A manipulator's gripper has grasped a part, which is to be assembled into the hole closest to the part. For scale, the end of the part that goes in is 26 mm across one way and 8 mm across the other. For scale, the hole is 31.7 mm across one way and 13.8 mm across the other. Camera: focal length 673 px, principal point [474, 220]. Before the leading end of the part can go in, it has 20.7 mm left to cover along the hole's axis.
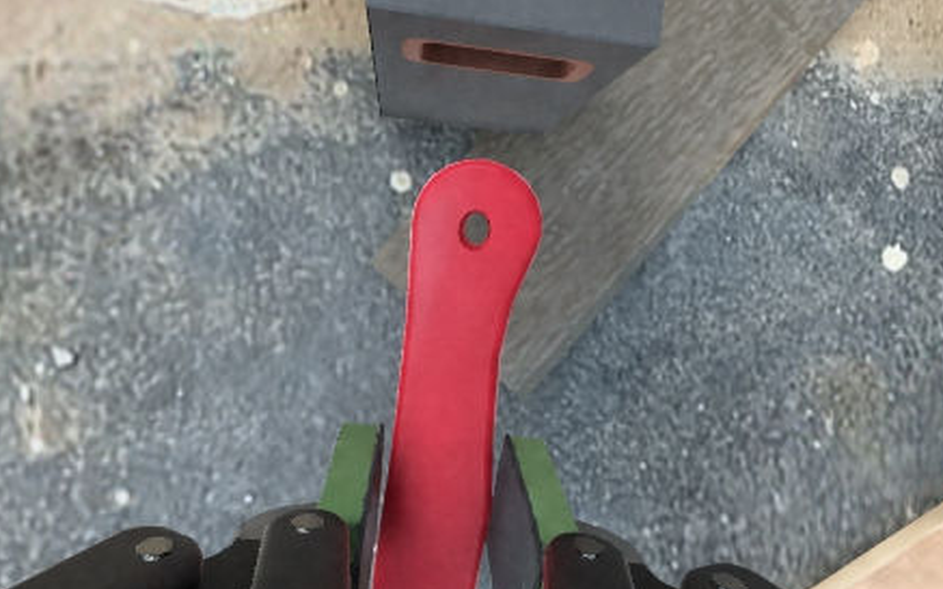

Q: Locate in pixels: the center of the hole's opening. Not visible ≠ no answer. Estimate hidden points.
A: [496, 61]

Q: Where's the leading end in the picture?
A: [486, 159]

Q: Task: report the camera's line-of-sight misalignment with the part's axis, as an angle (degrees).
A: 88 deg

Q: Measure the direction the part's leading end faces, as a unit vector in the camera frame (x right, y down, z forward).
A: [0.14, -0.99, -0.06]

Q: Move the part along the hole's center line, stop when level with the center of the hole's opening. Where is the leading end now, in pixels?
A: [497, 57]

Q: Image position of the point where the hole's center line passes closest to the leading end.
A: [485, 161]

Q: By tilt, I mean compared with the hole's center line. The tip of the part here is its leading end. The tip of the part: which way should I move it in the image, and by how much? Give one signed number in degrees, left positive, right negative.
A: 2°

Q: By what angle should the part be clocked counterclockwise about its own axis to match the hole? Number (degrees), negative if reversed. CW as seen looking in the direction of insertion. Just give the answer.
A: -12

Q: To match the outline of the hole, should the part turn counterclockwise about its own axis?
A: no

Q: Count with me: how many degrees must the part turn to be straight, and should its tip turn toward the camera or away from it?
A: 6 degrees, away from the camera.

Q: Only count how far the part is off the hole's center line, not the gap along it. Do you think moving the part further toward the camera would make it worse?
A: Yes

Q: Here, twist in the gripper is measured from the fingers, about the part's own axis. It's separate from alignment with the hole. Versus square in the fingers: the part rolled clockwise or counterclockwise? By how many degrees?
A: counterclockwise, 10 deg

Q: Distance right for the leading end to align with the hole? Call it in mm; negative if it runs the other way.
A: -0.2

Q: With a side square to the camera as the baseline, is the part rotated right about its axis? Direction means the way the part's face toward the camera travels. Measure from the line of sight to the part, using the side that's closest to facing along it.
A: no
